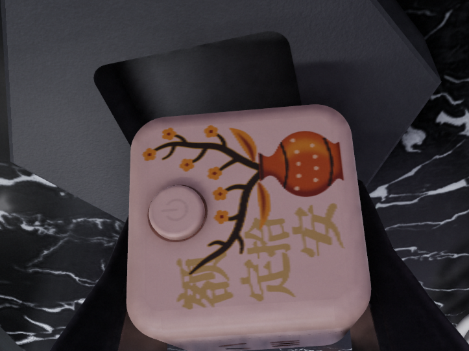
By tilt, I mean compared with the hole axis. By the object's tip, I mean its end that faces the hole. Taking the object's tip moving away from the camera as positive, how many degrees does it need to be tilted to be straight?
20°
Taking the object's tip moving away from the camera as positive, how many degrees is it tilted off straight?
-20°
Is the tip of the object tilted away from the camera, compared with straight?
No
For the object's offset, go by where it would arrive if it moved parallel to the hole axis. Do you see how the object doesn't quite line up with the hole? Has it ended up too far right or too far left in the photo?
It's ended up too far right.
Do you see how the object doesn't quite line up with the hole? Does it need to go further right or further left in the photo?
It needs to go further left.
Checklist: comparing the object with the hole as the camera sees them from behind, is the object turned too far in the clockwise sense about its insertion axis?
Yes
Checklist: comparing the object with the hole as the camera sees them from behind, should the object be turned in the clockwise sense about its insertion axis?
No
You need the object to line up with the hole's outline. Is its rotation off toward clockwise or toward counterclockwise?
It's off toward clockwise.
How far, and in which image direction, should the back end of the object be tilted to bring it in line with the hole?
3° to the left
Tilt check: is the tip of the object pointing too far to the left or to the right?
left
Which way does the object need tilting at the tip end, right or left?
Right
